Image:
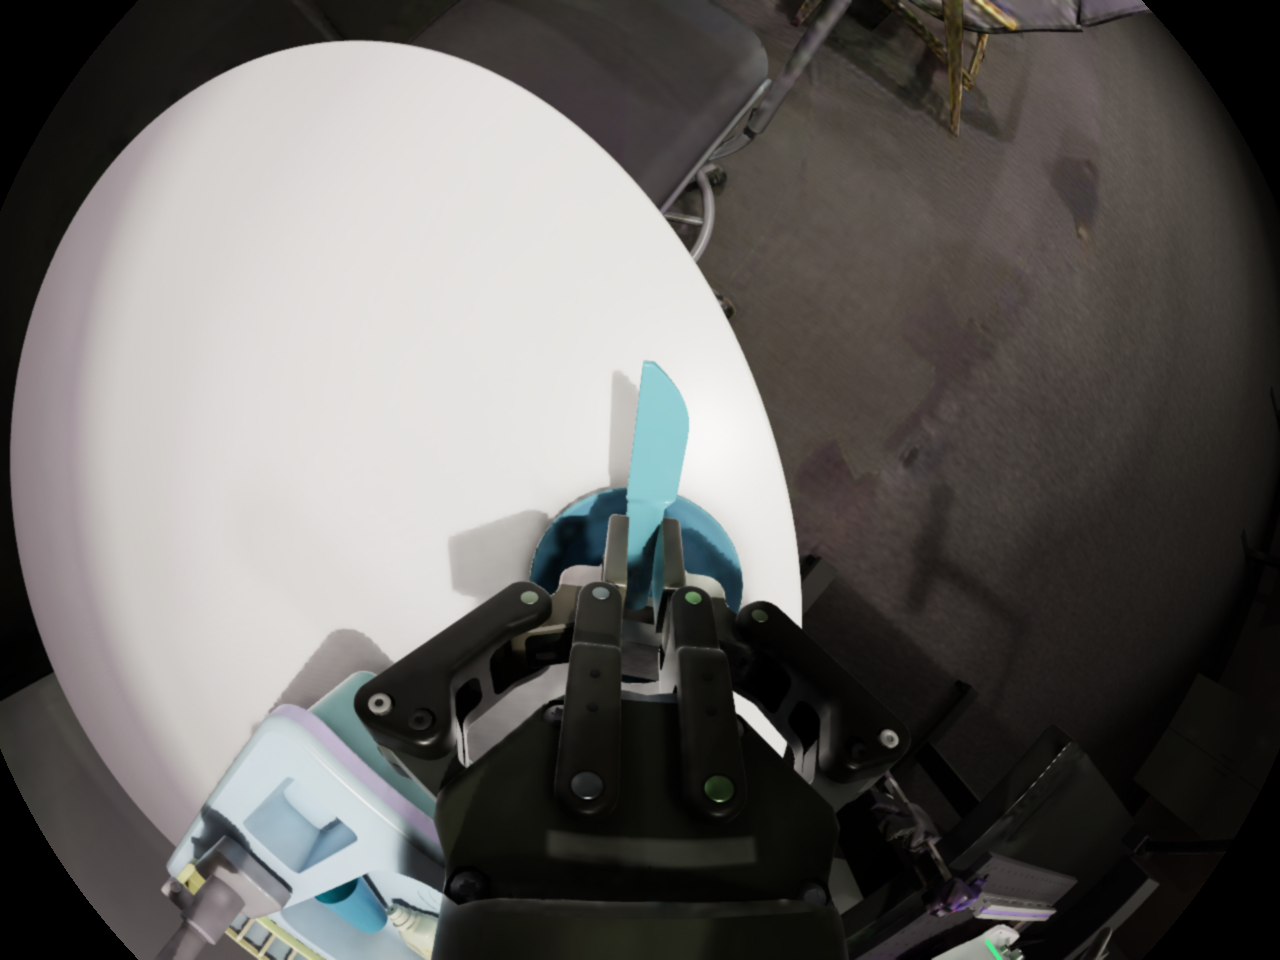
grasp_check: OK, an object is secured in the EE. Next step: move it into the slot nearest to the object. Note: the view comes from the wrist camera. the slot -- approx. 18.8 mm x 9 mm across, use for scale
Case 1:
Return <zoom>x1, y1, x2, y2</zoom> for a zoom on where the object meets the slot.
<zoom>560, 500, 720, 660</zoom>
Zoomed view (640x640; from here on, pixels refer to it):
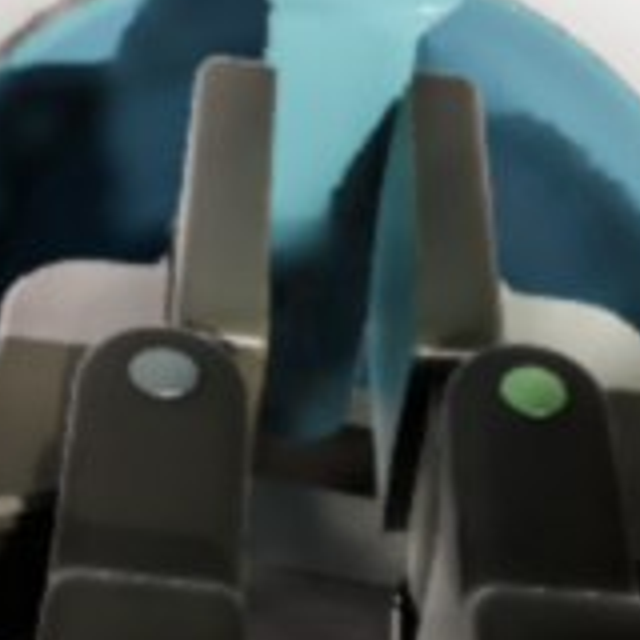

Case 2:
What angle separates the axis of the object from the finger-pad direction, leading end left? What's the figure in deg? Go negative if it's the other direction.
-1

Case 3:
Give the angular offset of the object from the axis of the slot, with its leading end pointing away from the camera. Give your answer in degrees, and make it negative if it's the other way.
-6

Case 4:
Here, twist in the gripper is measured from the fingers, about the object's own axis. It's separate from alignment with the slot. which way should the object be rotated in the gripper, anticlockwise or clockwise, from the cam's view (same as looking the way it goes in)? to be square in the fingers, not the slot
anticlockwise

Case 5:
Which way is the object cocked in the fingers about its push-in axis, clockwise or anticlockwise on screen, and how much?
clockwise, 7°

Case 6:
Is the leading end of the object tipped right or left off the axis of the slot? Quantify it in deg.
right, 1°
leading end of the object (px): (283, 430)
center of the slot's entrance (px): (301, 450)
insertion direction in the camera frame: [-0.11, 0.77, 0.63]
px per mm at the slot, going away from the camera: 7.8
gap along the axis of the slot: 2.9 mm
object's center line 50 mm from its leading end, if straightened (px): (342, 89)
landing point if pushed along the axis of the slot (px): (280, 446)
